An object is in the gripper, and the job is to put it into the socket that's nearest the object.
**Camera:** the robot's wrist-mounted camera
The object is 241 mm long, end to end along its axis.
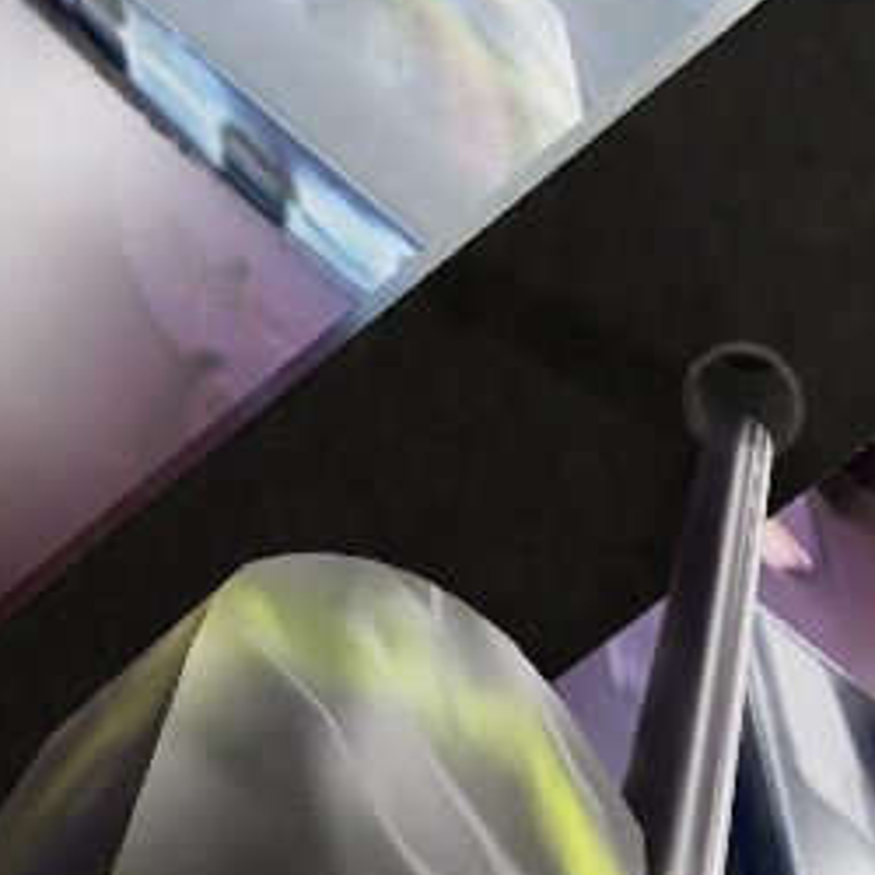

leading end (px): [737, 447]
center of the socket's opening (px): [743, 403]
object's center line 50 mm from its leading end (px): [711, 657]
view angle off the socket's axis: 23°
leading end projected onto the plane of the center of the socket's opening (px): [738, 443]
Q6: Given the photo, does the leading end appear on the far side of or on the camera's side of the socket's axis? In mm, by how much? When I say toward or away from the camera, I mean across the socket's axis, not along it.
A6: far side, 5 mm
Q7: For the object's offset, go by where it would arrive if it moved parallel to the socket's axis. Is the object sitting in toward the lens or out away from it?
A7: out
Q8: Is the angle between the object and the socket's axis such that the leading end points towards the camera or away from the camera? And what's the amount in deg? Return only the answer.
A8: away, 4°
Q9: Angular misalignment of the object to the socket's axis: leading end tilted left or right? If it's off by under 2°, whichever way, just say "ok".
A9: ok
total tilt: 4°
